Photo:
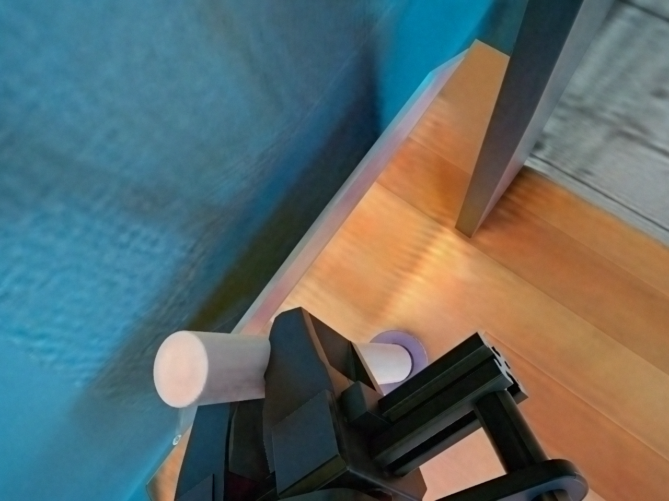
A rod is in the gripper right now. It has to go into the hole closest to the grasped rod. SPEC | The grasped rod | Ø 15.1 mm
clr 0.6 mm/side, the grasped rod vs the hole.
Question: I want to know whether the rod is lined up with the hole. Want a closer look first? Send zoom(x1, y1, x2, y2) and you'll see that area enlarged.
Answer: zoom(340, 300, 440, 400)
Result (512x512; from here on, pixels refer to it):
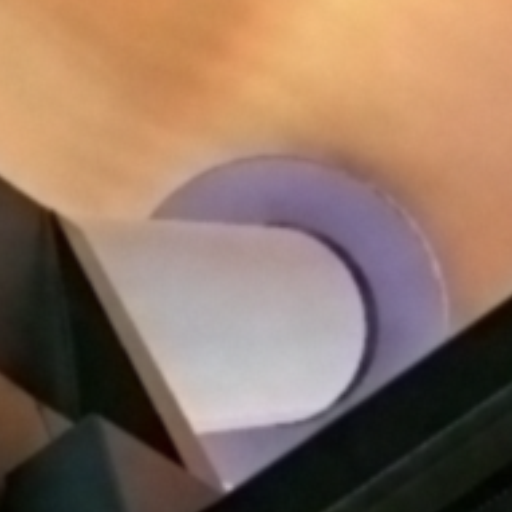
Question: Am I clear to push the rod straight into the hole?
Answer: No. Tilt the rod's rear end 18° to the right, pivoting on its leading end. Then slide it straight in.
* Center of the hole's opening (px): x=277, y=323
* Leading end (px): x=276, y=324
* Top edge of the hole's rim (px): x=275, y=221
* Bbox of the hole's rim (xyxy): [178, 221, 377, 425]
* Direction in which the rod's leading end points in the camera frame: [0.48, 0.19, 0.86]
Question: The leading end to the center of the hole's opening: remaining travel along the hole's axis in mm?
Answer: Unclear from nearly end-on: about 0 to 17 mm. A look from the side would help.
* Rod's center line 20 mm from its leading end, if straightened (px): x=257, y=334
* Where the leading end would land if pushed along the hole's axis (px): x=281, y=321
